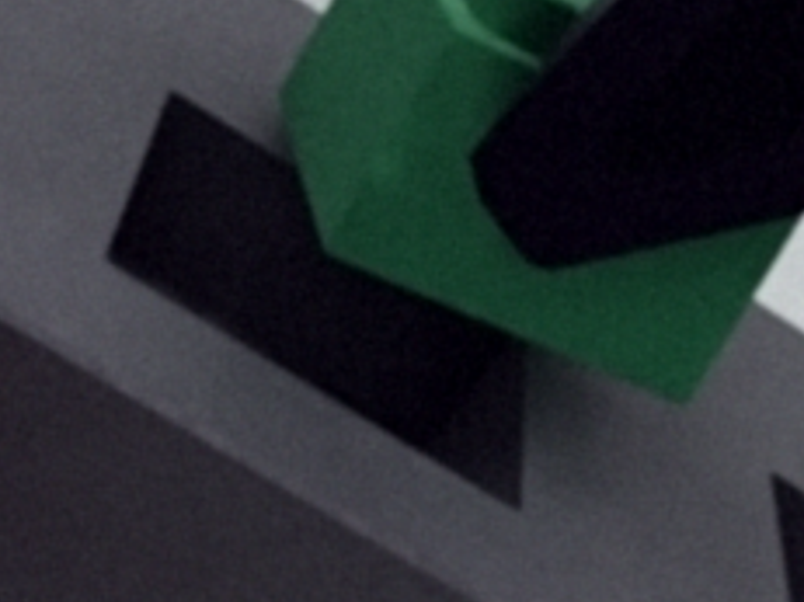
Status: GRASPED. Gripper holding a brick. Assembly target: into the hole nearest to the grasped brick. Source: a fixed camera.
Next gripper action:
Tilt the brick's rear end 6° right and 3° closer to the camera, pivoting on its leading end. Turn it 11° clockwise, as seen from its rear end. Move the brick 6.4 mm left and 15.2 mm closer to the camera. Then guide it straight in.

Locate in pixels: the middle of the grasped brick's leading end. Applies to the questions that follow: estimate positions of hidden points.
[476, 245]

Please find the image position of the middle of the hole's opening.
[336, 289]

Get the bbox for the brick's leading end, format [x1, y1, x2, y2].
[275, 91, 689, 409]

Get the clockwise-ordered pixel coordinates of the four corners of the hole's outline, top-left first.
[170, 87], [526, 314], [521, 514], [103, 259]

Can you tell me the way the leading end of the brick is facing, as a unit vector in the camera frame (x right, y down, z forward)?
[-0.52, 0.83, 0.23]

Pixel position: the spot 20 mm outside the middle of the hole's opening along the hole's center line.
[491, 83]

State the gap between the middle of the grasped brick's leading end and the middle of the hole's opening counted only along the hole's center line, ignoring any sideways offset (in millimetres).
3.9 mm

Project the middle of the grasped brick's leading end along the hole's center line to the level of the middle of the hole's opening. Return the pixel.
[448, 281]
